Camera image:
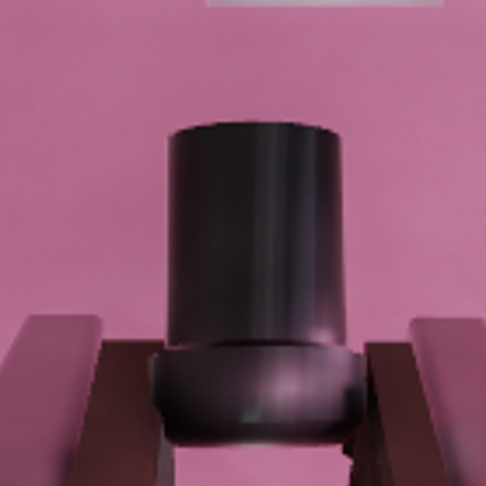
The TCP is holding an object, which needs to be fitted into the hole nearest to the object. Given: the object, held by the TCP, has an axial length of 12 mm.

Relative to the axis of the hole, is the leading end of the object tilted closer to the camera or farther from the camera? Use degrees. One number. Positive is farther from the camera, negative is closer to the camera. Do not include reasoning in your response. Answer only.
17
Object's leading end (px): [254, 141]
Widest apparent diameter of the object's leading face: 179 px
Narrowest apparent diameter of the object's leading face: 40 px
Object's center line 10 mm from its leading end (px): [257, 395]
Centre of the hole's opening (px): [324, 4]
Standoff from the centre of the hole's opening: 5 mm
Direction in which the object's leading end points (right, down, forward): [-0.01, -1.00, -0.06]
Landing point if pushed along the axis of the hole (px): [252, 5]
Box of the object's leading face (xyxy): [164, 120, 343, 160]
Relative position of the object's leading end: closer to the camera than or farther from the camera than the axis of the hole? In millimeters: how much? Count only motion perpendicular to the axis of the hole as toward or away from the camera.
Unclear from this view: somewhere between 16 mm closer and 12 mm farther. I'd look again from closer, or from another side.
